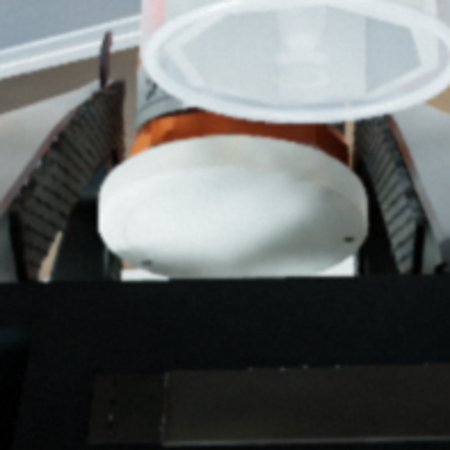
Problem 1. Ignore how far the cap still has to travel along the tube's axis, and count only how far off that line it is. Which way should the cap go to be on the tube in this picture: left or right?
right
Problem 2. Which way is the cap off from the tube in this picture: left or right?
left
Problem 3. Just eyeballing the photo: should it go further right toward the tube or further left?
It should go further right.
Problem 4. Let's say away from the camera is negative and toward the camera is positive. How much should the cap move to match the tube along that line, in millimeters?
-2.2 mm
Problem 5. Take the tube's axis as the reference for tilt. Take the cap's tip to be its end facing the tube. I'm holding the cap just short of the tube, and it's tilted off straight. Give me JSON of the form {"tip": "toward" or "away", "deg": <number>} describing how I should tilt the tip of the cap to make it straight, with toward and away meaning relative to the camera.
{"tip": "toward", "deg": 10.4}
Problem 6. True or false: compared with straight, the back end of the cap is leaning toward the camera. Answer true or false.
true
